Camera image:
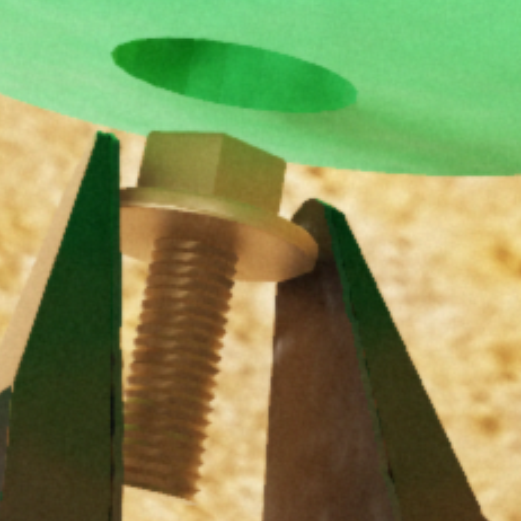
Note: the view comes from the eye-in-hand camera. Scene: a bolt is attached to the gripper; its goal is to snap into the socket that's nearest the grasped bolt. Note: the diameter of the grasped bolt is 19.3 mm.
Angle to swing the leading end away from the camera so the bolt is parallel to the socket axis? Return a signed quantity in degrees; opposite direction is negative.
-9
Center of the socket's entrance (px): (232, 77)
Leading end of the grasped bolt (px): (212, 156)
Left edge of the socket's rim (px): (110, 56)
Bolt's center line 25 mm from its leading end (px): (157, 460)
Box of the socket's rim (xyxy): [110, 37, 358, 112]
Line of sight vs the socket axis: 76°
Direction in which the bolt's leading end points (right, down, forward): [0.21, -0.90, 0.37]
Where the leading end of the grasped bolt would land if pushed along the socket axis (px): (225, 81)
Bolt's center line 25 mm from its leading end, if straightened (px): (157, 460)
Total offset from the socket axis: 1.8 mm
